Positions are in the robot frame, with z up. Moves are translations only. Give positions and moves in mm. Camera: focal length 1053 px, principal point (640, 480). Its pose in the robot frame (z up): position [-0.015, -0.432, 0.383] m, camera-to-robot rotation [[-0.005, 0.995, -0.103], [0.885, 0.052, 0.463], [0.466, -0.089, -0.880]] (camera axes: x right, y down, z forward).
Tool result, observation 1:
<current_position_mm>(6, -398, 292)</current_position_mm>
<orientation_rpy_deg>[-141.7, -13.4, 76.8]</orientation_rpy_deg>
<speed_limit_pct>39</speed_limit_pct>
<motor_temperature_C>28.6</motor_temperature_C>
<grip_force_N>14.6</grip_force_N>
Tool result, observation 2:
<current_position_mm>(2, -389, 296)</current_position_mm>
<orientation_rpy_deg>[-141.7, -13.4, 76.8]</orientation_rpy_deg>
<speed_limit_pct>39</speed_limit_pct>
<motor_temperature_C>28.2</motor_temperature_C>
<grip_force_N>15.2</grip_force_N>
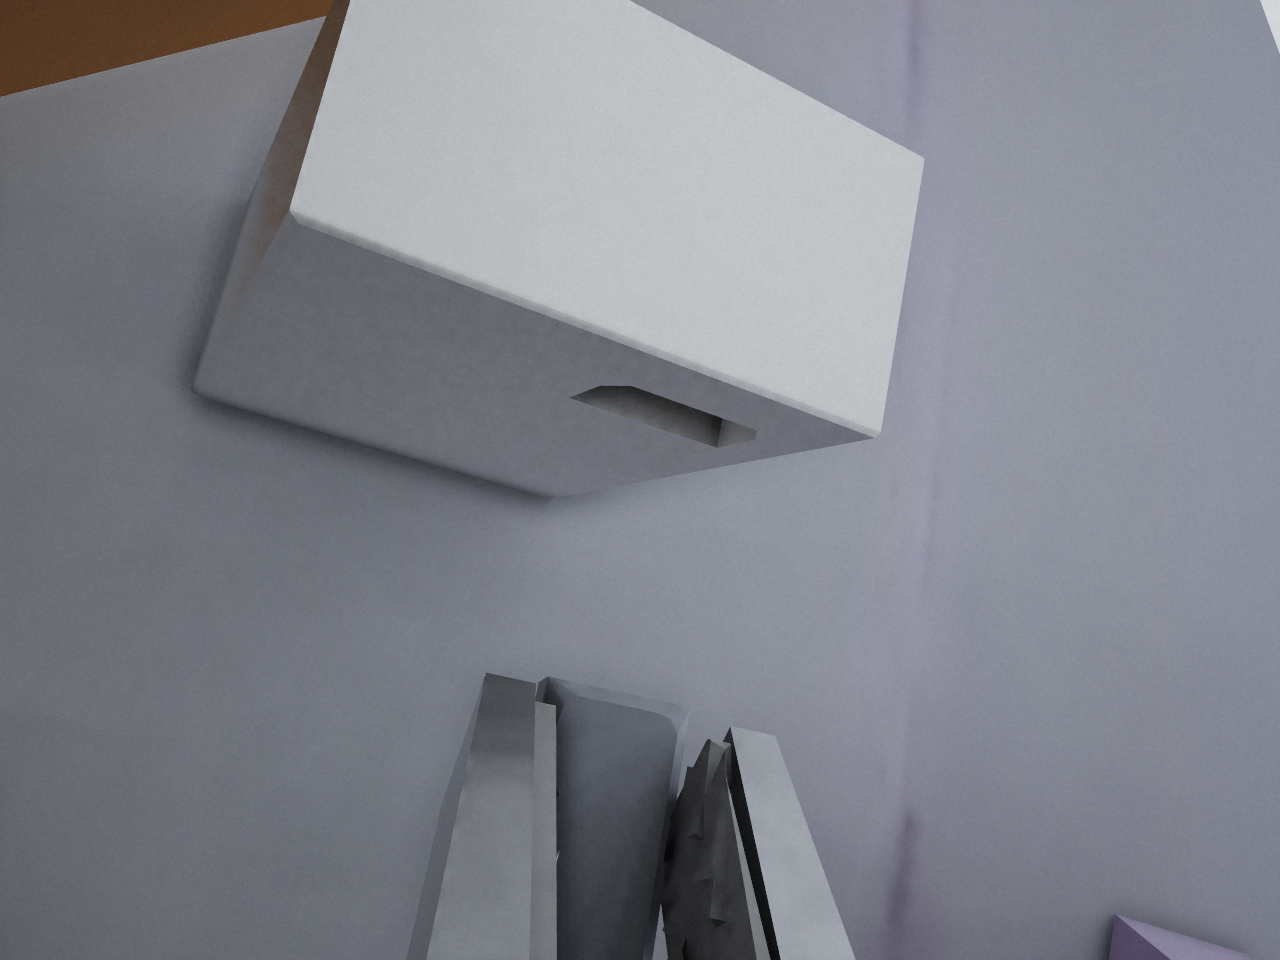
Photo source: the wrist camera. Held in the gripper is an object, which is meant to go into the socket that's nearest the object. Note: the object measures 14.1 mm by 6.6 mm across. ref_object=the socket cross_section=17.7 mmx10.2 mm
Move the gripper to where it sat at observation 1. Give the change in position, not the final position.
(4, -9, -4)
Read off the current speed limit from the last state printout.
39%
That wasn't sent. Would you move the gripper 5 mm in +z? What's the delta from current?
(0, 0, 5)
